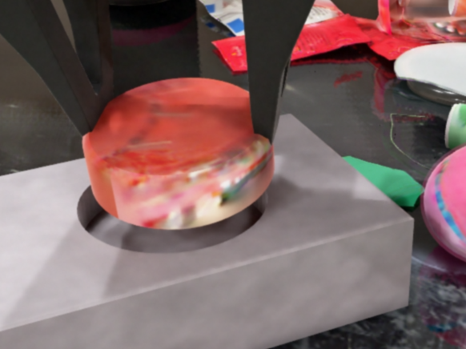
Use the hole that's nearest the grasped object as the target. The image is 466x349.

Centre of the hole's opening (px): [172, 199]
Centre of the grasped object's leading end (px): [183, 175]
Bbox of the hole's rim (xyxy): [77, 155, 267, 253]
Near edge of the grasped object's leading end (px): [189, 232]
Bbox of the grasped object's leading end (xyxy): [94, 125, 272, 233]
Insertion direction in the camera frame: [0.04, 0.88, 0.47]
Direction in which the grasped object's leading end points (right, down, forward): [0.09, 0.81, 0.58]
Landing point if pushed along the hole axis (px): [184, 194]
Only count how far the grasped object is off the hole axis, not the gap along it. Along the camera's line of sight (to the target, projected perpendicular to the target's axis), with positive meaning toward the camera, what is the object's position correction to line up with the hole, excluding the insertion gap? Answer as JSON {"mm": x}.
{"mm": 2.8}
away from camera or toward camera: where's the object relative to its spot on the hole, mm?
away from camera, 2.8 mm
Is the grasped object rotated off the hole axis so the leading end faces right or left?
Right
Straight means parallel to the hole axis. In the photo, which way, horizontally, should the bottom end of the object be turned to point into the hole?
Left
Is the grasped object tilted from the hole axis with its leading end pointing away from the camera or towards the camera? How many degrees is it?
7° away
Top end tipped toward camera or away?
toward
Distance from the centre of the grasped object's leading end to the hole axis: 4.6 mm
